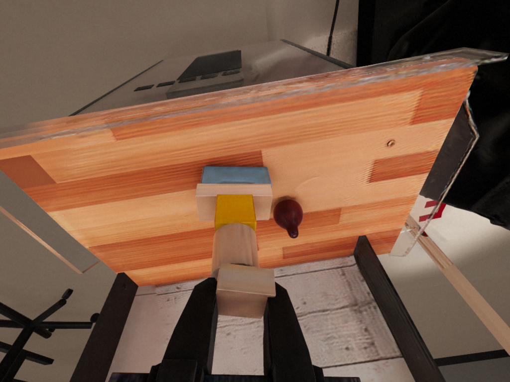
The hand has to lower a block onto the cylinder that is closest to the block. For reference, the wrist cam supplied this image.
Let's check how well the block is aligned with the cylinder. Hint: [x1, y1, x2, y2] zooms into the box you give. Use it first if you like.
[180, 210, 300, 330]
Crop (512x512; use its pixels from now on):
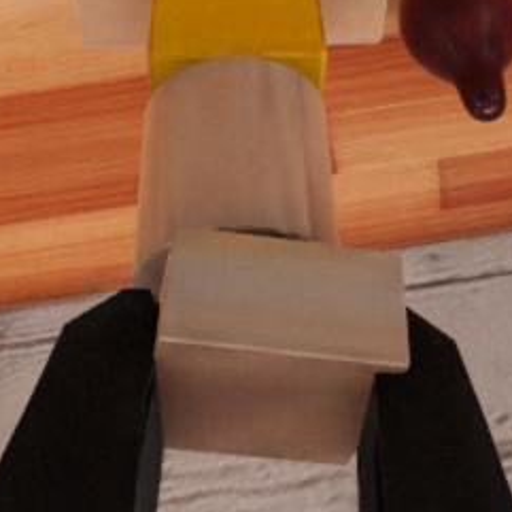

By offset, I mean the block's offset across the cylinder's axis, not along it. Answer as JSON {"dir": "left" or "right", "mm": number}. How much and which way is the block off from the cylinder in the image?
{"dir": "right", "mm": 4.2}

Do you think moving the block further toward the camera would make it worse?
Yes

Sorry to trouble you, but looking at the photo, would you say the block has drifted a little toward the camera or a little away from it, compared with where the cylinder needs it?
toward

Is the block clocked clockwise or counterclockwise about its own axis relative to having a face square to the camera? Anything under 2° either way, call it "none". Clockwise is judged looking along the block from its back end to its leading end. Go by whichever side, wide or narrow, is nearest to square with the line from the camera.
clockwise

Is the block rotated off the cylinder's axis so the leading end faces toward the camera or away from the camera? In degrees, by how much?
0°

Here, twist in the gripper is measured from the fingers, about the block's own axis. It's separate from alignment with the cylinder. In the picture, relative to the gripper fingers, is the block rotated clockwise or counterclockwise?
It's rotated clockwise.

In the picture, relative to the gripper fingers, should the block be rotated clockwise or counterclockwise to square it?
It should be rotated counterclockwise.

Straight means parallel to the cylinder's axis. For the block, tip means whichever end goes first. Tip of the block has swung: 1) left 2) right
2

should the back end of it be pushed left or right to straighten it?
right
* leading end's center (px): x=269, y=296
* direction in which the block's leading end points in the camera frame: [0.00, -0.63, 0.78]
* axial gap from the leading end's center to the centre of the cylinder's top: 2.4 mm
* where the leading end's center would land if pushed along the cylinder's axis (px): x=268, y=279
